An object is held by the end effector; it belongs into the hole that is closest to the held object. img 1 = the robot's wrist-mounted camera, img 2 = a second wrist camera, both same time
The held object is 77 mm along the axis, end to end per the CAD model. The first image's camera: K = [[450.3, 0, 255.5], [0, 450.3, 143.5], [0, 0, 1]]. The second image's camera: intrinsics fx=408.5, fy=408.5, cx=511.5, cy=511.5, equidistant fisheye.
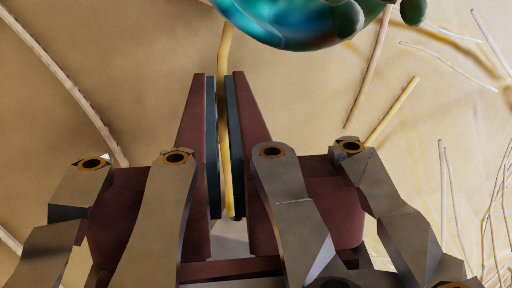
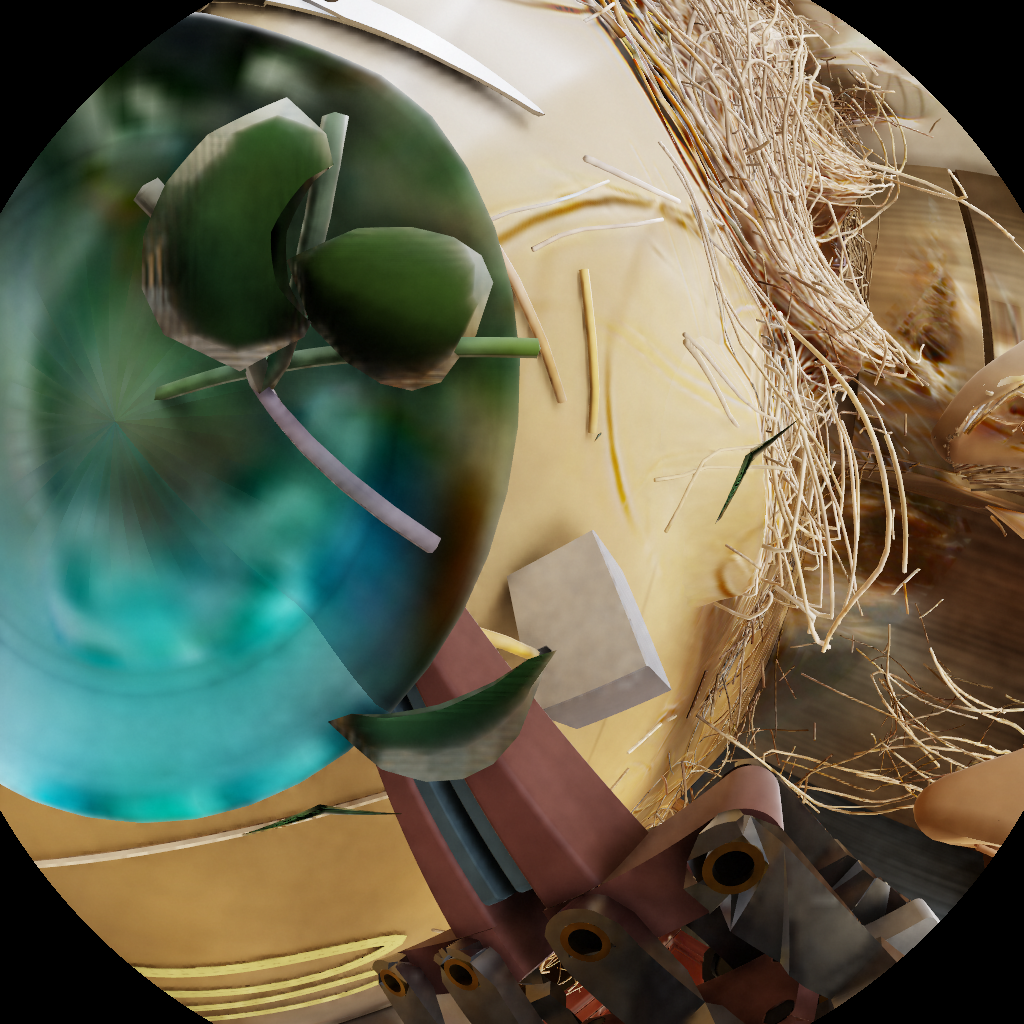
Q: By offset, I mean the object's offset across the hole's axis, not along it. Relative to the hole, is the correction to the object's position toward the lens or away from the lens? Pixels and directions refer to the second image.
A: Toward the lens

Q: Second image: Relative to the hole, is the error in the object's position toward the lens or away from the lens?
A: Away from the lens

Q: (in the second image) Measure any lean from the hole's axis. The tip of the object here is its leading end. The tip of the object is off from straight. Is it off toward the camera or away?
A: toward

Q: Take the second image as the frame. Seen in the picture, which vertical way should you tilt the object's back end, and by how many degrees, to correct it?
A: Up, 7°

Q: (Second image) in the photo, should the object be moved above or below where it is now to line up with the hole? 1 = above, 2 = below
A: 1
